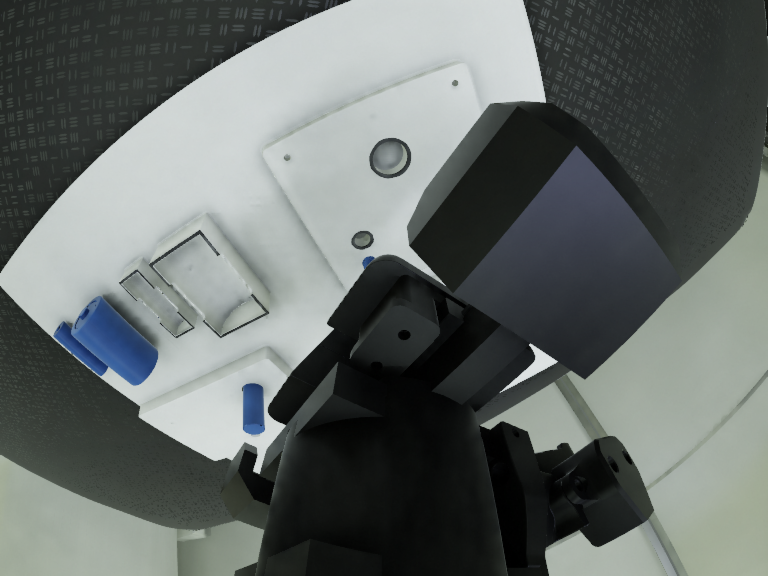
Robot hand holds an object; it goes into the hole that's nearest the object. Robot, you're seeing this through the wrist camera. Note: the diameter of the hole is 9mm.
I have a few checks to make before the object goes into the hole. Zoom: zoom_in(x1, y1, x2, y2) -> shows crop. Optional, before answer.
zoom_in(320, 200, 420, 300)
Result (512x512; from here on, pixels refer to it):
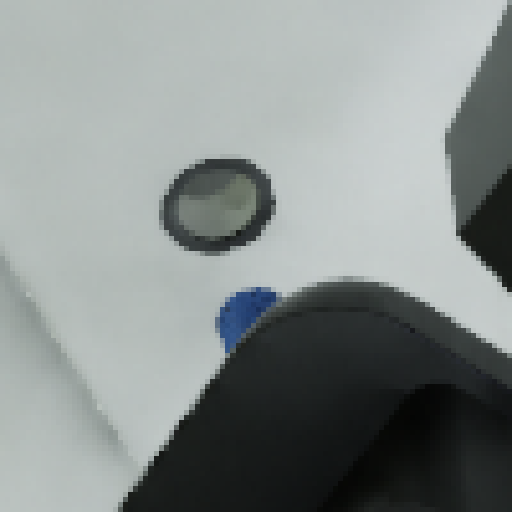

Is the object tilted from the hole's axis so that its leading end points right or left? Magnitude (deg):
Hard to tell from this view: probably between 25° left and 5° right. A closer look or another angle would help.

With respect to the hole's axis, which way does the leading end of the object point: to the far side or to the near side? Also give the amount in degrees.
Hard to tell from this view: somewhere between 13° to the near side and 18° to the far side. A closer look or another angle would help.

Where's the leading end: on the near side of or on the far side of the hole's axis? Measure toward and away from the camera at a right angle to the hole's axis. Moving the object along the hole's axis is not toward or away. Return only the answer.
Far side

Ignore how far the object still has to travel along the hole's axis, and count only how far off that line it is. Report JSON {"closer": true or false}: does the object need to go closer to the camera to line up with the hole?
{"closer": true}
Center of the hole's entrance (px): (218,206)
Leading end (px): (253,317)
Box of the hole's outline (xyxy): [177, 170, 259, 241]
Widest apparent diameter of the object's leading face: 77 px
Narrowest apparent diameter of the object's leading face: 57 px
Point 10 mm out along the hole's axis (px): (236,254)
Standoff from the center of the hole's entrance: 14 mm
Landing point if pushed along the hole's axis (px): (227,248)
